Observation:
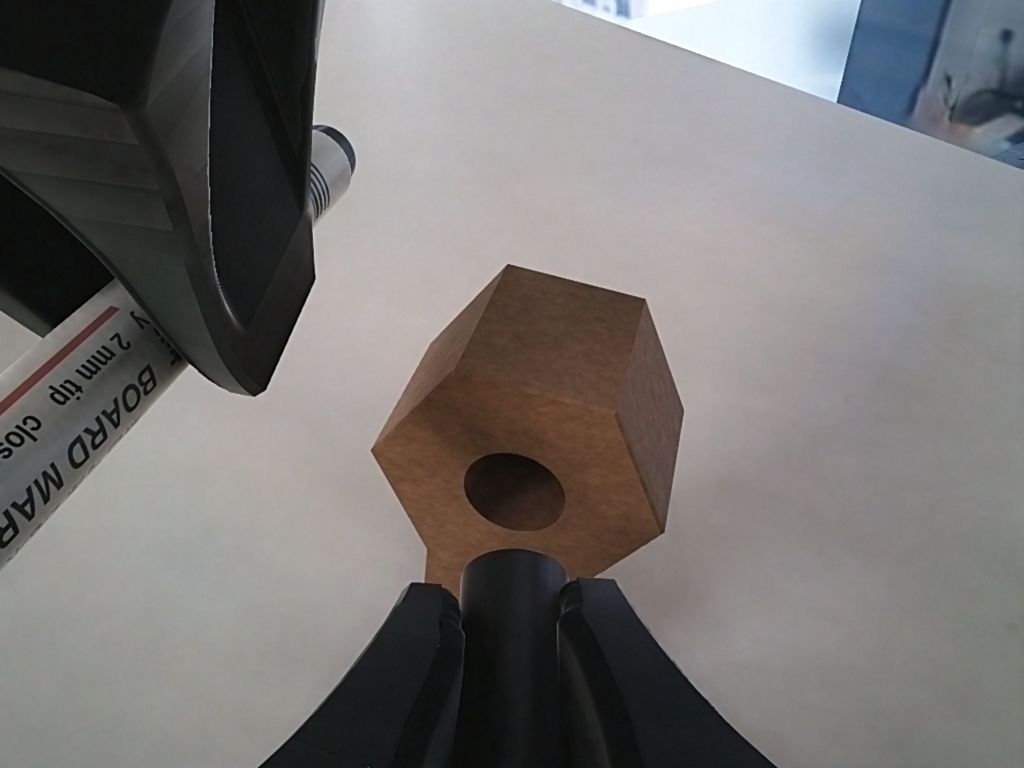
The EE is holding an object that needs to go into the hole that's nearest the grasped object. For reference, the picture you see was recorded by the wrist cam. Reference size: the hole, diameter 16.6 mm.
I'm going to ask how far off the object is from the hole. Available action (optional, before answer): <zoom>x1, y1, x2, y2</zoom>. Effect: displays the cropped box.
<zoom>340, 268, 840, 768</zoom>
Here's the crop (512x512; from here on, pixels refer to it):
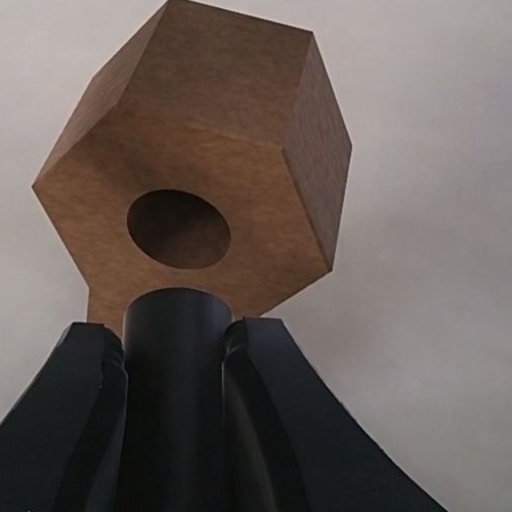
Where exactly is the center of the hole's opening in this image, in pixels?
(178, 230)
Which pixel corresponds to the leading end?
(178, 318)
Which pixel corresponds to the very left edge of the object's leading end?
(124, 311)
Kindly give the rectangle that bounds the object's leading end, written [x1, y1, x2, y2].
[123, 285, 233, 347]
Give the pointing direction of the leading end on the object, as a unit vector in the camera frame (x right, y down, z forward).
[0.01, -0.70, 0.71]
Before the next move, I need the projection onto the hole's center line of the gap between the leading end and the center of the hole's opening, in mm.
22.3 mm
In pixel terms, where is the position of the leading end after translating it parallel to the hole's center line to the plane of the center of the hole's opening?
(214, 206)
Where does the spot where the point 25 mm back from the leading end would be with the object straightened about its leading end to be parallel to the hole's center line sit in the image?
(125, 486)
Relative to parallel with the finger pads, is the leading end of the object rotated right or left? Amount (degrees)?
0 deg
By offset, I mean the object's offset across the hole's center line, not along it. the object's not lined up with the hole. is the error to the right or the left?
to the right
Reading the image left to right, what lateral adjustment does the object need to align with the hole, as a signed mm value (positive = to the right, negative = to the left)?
-4.1 mm
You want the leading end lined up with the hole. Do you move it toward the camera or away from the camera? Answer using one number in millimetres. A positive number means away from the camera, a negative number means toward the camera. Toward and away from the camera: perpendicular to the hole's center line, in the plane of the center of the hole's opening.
7.3
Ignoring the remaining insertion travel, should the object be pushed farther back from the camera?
Yes.
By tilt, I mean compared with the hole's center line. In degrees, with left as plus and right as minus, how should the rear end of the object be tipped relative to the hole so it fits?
+15°
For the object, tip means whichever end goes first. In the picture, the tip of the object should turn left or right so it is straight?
right
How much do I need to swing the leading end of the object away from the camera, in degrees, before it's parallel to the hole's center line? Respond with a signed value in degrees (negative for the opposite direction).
5
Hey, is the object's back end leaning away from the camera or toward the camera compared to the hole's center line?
Away
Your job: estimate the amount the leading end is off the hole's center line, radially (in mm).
8.4 mm
